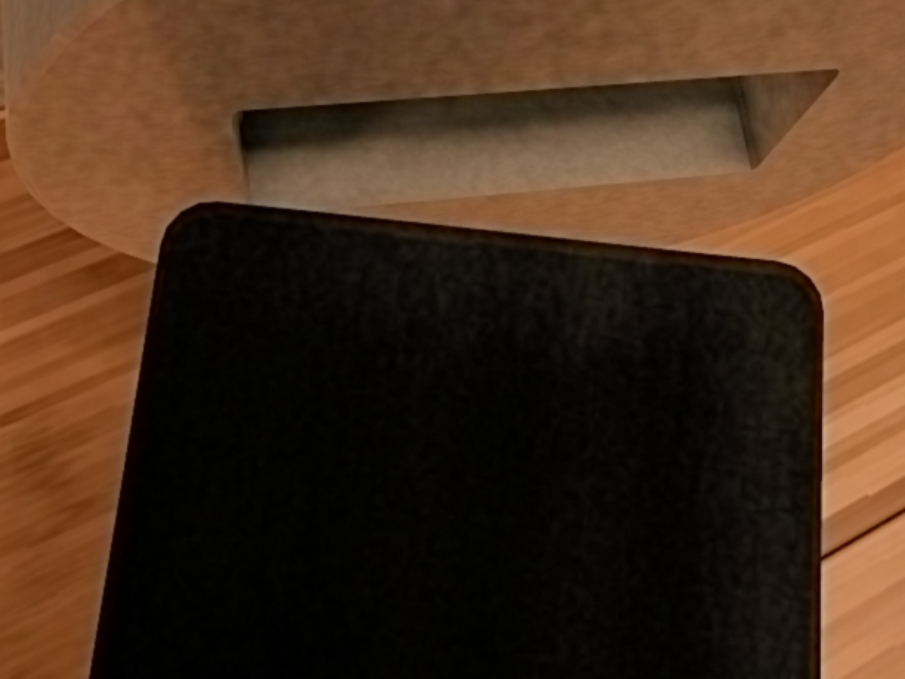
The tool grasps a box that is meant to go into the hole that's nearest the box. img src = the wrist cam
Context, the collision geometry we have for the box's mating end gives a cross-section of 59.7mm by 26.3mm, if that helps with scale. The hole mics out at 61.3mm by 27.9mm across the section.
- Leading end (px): (493, 259)
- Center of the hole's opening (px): (532, 145)
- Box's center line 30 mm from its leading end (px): (466, 569)
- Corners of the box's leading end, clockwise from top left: (177, 191), (809, 251), (739, 312), (226, 265)
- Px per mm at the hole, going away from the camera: 3.5
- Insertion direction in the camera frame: [-0.17, -0.94, 0.29]
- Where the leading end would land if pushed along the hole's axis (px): (474, 134)
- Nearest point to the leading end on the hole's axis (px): (553, 265)
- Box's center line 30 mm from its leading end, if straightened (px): (541, 565)

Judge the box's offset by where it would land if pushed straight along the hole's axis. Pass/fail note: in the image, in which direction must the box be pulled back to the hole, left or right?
Right

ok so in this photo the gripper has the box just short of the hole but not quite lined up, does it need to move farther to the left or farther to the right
farther to the right

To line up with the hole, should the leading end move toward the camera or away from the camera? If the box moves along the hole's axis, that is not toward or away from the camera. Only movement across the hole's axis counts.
Away

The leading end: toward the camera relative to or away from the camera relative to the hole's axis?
Toward

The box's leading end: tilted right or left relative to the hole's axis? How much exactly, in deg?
Right, 13 degrees

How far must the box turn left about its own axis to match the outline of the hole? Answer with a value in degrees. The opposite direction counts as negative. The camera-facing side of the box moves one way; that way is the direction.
-5

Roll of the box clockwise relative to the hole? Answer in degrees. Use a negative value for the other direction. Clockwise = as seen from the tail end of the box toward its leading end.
-5

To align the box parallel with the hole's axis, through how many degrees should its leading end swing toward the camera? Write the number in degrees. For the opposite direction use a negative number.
-1
